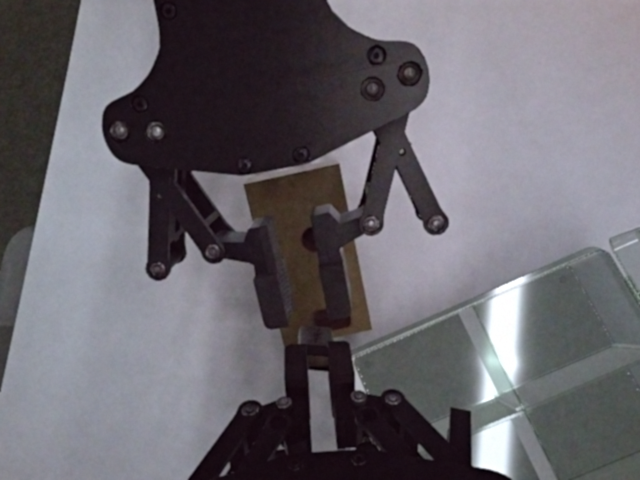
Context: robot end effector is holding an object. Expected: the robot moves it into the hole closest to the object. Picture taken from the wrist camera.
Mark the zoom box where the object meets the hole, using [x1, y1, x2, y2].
[240, 240, 400, 400]
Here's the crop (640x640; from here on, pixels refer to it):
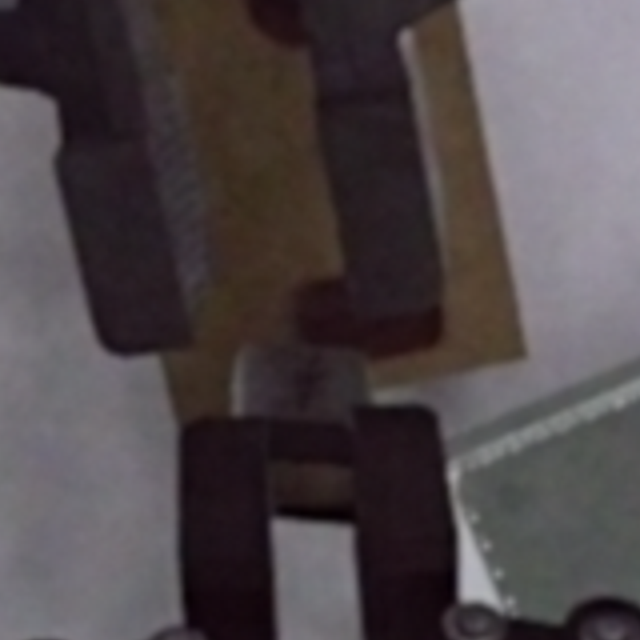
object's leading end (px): [301, 377]
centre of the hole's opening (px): [367, 316]
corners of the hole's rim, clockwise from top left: [284, 287], [431, 256], [449, 345], [304, 376]
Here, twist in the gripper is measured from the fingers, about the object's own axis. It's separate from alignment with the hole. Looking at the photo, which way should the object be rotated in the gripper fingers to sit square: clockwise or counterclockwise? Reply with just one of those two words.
counterclockwise
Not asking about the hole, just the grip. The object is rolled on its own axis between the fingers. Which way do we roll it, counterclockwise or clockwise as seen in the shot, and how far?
Counterclockwise, 10°
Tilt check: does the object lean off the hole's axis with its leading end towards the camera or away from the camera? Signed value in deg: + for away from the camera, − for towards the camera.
-1
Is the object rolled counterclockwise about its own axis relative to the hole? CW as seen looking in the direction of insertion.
no
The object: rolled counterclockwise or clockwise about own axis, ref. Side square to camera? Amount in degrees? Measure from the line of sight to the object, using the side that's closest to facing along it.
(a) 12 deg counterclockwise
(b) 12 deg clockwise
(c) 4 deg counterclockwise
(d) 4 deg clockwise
b
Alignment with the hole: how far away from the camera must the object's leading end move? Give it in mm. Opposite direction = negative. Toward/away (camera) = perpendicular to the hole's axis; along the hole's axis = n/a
9
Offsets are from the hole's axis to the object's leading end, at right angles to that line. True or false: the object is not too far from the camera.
True
